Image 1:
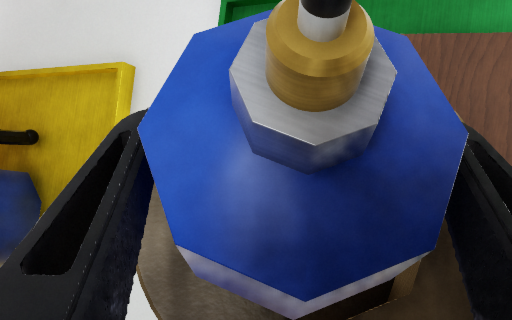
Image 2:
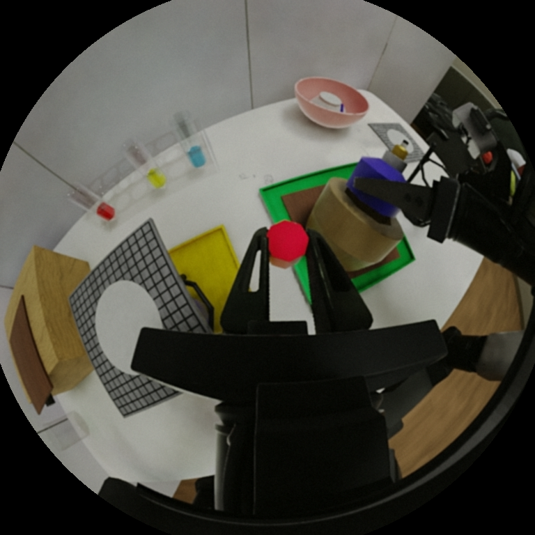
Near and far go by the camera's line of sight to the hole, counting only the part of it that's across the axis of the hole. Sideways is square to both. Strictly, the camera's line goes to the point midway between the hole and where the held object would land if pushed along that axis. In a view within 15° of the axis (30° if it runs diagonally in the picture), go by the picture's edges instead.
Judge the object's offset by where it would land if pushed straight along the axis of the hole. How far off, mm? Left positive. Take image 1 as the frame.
7.8 mm
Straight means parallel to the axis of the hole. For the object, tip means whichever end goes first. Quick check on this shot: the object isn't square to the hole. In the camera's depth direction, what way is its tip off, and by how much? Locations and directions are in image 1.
Toward the camera, 2°
